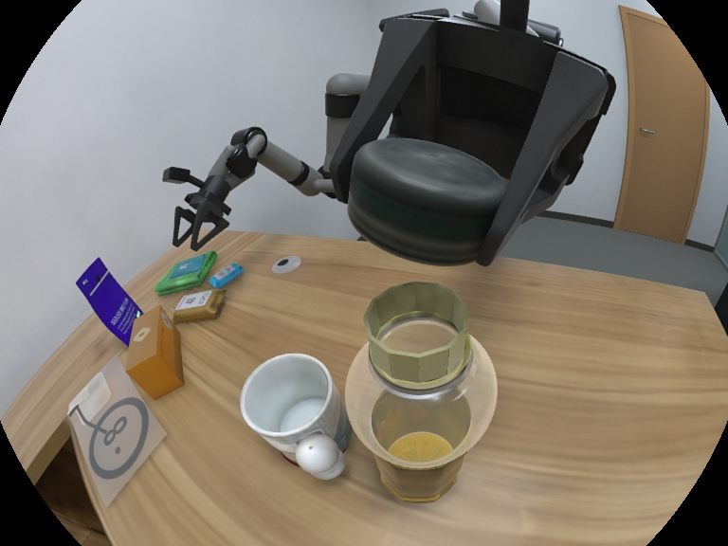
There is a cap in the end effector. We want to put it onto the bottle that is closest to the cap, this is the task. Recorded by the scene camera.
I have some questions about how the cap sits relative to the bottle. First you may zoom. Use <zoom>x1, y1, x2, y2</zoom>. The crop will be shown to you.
<zoom>260, 80, 560, 380</zoom>
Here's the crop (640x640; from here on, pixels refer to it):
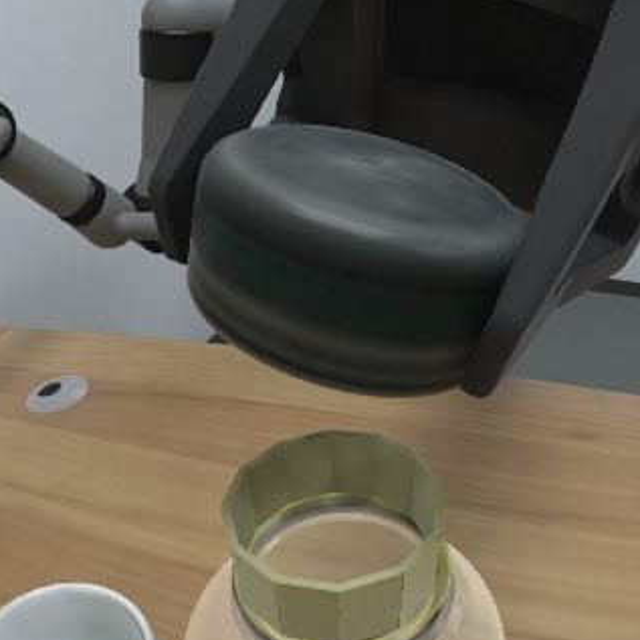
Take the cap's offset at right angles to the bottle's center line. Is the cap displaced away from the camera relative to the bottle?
Yes
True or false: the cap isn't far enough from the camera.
False
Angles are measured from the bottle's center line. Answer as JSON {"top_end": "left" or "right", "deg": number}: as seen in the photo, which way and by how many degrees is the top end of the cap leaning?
{"top_end": "right", "deg": 17}
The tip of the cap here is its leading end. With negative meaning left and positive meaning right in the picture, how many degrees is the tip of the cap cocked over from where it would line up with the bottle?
-17°
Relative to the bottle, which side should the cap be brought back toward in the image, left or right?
Left
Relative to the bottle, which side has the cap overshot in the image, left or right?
Right
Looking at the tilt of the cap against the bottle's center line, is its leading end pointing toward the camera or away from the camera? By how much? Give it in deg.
7° away
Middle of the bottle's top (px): (334, 499)
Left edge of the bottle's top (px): (221, 504)
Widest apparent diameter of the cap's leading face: 314 px
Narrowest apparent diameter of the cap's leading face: 159 px
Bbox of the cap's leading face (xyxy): [186, 225, 490, 400]
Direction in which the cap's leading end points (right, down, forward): [-0.11, 0.72, 0.68]
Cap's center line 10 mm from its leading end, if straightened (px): (337, 223)
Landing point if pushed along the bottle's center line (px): (354, 474)
